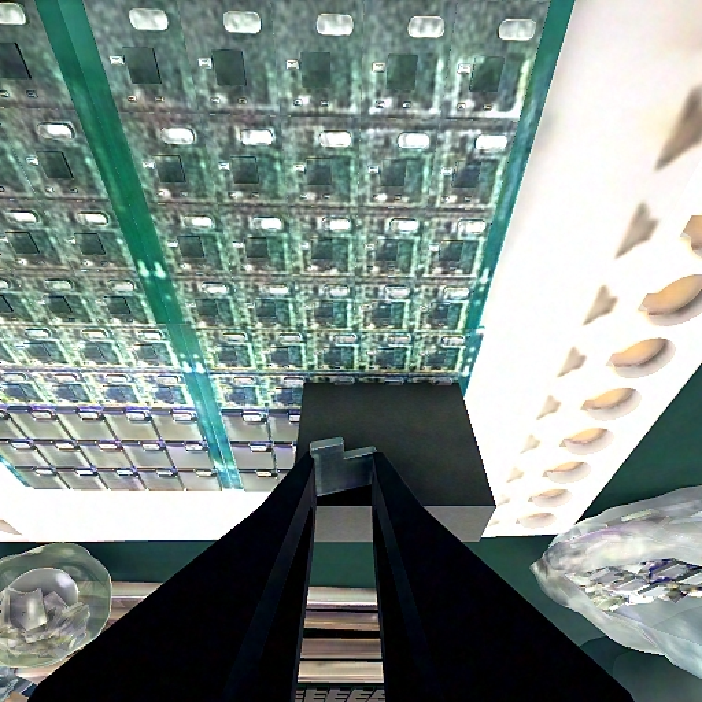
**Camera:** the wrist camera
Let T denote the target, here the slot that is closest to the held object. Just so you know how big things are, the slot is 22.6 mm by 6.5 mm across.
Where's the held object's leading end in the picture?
(344, 487)

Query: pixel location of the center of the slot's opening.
(356, 486)

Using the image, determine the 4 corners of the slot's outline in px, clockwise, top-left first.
(320, 477), (392, 477), (393, 496), (319, 496)

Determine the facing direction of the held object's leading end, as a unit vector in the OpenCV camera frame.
[-0.01, 0.84, 0.55]

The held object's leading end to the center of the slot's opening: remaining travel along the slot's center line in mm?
4 mm

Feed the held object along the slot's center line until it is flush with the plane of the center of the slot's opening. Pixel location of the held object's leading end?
(344, 494)

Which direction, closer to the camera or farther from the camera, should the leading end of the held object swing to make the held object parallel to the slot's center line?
farther

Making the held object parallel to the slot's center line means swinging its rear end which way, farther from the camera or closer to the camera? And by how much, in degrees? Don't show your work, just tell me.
8° closer

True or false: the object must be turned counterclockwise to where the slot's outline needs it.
False

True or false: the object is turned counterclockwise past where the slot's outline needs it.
True

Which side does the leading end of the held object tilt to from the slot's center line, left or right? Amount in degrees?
0°

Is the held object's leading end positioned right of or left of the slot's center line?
left

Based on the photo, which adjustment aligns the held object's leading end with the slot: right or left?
right

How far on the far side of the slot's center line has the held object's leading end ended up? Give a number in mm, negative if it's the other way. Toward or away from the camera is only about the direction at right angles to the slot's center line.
-3

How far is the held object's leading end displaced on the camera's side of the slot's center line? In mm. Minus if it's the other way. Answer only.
+3

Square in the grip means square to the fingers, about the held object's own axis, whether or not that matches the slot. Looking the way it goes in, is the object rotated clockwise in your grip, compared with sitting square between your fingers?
No
